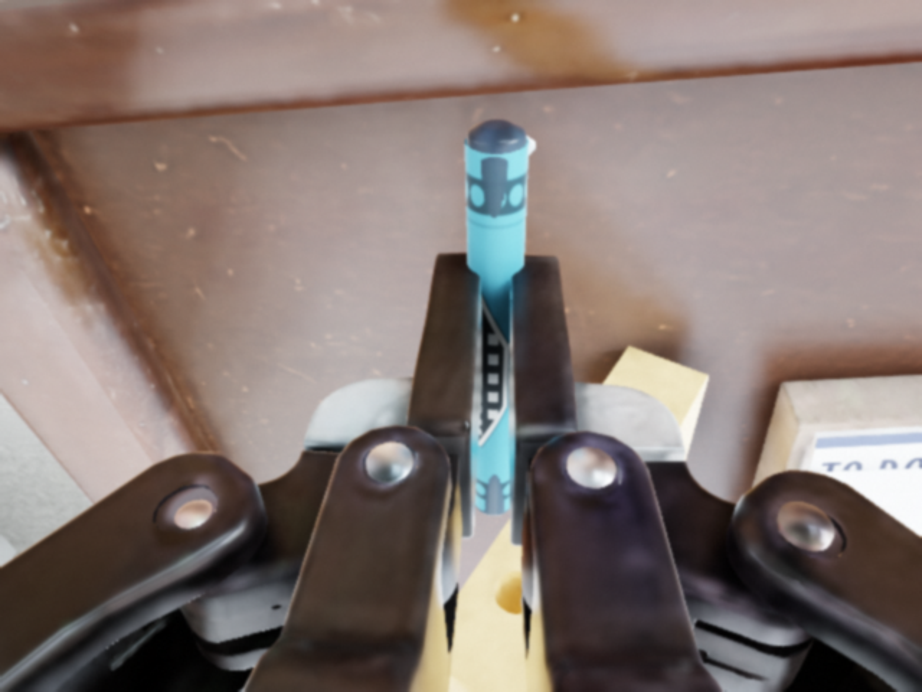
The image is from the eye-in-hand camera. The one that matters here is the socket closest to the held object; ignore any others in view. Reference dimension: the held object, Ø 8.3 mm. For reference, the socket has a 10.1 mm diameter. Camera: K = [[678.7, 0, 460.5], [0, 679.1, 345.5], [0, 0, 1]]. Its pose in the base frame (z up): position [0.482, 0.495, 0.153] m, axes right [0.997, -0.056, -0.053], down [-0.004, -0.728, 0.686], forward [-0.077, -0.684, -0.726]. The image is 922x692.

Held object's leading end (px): (493,504)
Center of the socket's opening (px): (516,592)
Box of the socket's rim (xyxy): [493, 571, 538, 614]
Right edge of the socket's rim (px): (539,592)
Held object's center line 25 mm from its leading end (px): (494,414)
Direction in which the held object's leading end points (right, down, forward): [0.02, 0.78, 0.63]
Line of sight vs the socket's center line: 27 degrees
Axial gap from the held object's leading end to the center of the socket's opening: 29.3 mm
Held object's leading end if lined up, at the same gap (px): (516,519)
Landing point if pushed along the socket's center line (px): (496,578)

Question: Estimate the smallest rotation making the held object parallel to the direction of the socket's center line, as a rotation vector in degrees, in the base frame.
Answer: [4, 0, 2]

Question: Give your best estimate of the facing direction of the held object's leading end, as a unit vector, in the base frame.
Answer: [-0.03, -1.00, 0.08]

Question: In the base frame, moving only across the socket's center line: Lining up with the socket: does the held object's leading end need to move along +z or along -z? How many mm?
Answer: 3.3 mm +z

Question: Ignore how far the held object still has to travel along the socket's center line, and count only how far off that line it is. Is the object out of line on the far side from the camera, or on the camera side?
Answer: On the far side from the camera, 3.4 mm.

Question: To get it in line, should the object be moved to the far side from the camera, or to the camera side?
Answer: To the camera side, 3.4 mm.

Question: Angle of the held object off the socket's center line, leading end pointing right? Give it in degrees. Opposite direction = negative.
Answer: -2

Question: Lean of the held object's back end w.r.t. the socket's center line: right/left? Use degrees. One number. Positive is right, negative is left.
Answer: 2

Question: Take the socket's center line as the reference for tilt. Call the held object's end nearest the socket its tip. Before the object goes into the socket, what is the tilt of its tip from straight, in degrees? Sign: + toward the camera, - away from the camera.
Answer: +4°

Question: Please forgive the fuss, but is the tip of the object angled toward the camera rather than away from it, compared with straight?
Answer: Yes
